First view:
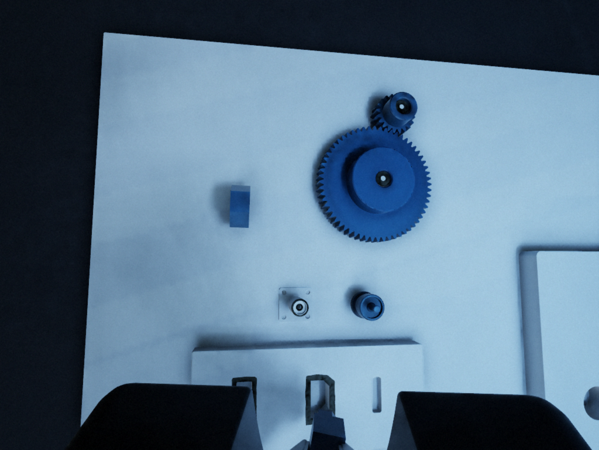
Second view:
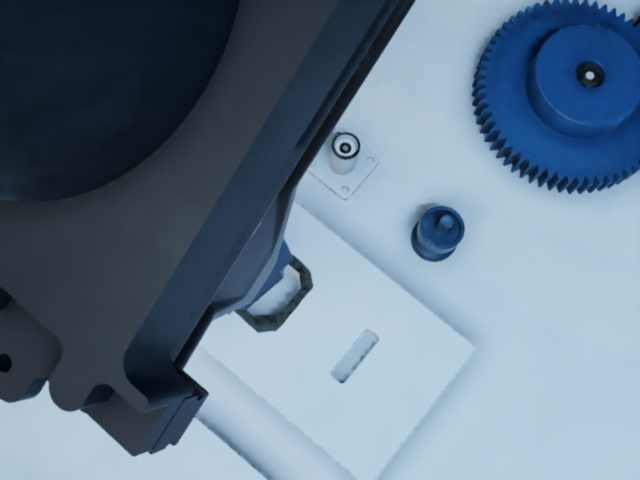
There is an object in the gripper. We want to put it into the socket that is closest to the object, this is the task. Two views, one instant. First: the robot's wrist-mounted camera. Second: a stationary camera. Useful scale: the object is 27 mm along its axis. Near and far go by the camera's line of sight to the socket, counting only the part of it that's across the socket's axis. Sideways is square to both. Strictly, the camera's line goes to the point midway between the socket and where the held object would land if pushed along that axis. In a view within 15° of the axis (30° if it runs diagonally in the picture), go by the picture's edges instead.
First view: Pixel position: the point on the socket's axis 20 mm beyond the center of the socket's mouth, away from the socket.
(329, 415)
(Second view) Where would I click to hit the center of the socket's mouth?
(275, 292)
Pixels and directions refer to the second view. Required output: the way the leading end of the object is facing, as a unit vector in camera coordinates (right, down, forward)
[0.13, 0.35, 0.93]
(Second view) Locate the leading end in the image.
(255, 283)
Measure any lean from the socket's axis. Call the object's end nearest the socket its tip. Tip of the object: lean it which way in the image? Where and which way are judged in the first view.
Left
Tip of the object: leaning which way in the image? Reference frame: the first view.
Right
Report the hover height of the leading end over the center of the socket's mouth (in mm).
22.3 mm
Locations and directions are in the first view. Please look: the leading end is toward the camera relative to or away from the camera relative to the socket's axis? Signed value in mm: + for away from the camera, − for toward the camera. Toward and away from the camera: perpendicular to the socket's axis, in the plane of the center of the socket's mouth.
2.6
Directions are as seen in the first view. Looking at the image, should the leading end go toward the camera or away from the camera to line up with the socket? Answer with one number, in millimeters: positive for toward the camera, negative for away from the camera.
2.6
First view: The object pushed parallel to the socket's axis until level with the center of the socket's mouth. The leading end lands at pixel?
(314, 409)
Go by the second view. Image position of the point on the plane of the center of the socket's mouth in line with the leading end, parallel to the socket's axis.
(256, 298)
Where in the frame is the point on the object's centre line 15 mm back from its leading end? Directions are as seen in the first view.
(324, 447)
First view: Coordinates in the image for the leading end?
(324, 429)
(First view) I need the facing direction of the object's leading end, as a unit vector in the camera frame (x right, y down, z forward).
[0.07, 0.07, 1.00]
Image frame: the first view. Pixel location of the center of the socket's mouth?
(320, 399)
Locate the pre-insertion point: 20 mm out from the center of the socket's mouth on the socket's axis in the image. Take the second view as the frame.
(275, 278)
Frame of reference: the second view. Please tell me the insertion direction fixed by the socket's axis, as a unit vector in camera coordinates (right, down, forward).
[-0.05, 0.24, 0.97]
